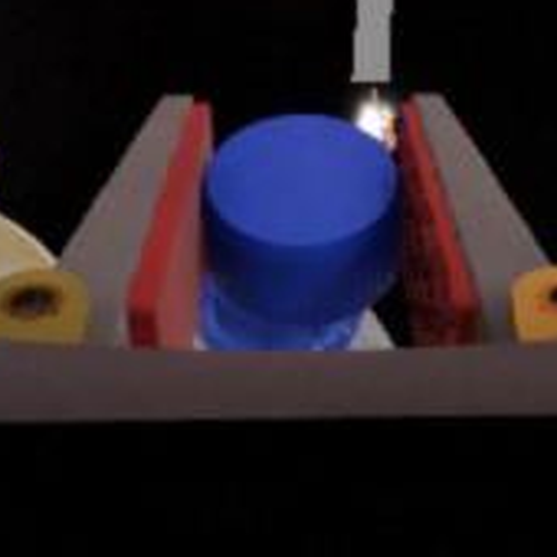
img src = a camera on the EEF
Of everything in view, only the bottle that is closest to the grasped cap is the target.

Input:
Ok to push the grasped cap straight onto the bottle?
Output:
Not yet. Tilt the grasped cap's rear end 12 deg toward the viewer, pivoting on its bottom. Shift the grasped cap 5 mm to the left and 5 mm away from the viewer. Then guide it straight on.
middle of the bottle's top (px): [272, 254]
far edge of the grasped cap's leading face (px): [296, 181]
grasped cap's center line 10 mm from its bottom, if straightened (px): [301, 215]
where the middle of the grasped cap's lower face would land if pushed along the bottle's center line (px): [305, 279]
